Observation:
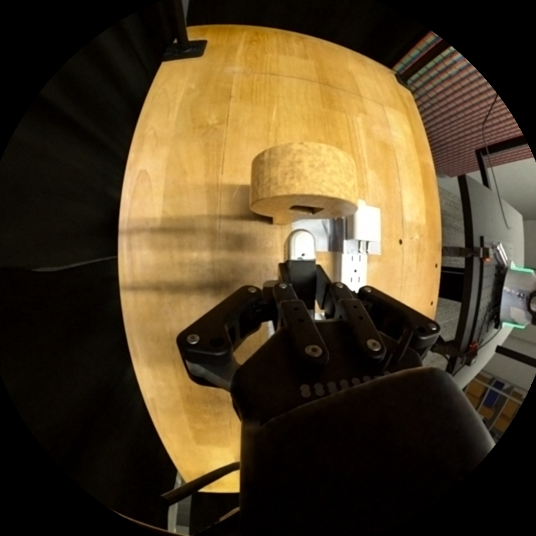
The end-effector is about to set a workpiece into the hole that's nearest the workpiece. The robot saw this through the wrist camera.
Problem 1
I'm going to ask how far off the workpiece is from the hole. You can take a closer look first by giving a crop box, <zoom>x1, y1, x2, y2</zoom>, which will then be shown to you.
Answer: <zoom>230, 180, 370, 320</zoom>
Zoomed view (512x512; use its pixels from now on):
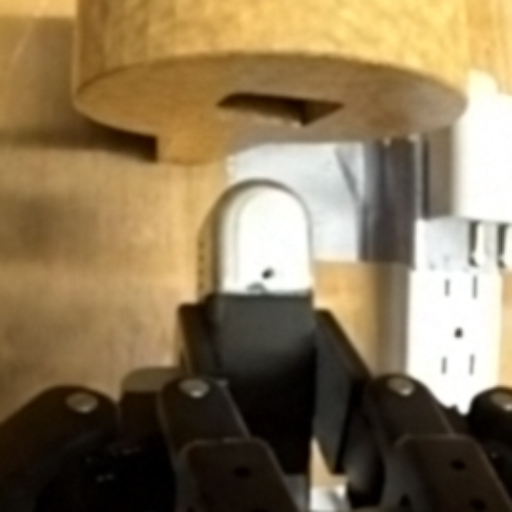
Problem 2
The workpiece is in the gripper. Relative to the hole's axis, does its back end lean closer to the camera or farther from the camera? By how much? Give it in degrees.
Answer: Closer, 9°
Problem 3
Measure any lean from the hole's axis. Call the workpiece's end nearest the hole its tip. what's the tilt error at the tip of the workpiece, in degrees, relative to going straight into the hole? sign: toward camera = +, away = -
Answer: -9°
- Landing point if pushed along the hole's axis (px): (253, 110)
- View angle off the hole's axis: 77°
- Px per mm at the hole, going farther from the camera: 0.9
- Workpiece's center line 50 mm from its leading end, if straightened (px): (247, 404)
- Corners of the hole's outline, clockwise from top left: (198, 118), (231, 90), (353, 103), (304, 126)
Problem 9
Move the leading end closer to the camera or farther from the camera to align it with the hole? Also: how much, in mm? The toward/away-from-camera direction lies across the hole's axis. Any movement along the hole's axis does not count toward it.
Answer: 0 mm
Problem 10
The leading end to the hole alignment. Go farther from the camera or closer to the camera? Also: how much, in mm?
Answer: 0 mm
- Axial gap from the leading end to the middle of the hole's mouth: 18 mm
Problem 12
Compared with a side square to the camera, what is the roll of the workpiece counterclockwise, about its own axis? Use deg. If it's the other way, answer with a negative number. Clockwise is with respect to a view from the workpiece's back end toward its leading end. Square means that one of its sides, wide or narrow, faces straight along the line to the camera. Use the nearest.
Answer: -12
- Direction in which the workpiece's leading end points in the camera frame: [0.02, -1.00, 0.08]
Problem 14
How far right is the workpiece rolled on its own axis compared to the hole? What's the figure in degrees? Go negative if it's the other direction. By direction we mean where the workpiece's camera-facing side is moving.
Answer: -7
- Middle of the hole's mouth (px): (271, 110)
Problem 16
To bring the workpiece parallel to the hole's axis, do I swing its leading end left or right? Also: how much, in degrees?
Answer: Right, 1°
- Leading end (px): (252, 188)
